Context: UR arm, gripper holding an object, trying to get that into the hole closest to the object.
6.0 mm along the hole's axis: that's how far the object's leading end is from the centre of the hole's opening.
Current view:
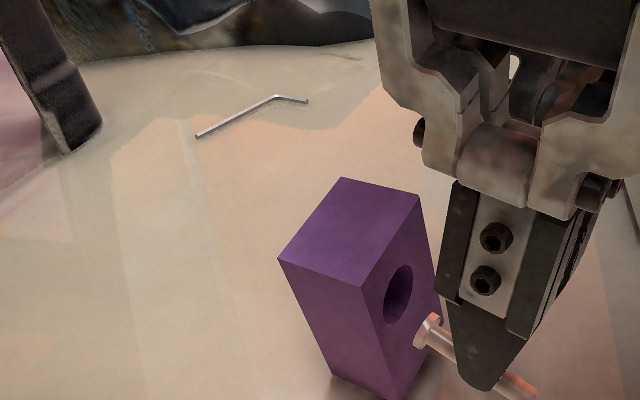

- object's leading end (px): (423, 328)
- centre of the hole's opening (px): (398, 294)
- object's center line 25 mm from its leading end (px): (513, 388)
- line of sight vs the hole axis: 67.0 degrees
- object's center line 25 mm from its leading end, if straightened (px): (521, 365)
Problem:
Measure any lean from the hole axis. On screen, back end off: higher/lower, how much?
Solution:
Lower, 13.2°
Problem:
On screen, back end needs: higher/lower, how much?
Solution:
Higher, 13.2°
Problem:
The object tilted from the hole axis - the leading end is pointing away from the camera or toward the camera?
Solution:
toward
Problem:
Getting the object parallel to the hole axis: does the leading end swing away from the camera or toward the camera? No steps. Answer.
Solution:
away
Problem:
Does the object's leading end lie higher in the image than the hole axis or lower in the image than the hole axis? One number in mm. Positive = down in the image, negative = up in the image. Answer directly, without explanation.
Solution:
5.9
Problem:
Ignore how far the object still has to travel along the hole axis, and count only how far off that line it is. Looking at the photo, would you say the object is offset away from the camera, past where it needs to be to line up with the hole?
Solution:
Yes
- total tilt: 15.5 degrees
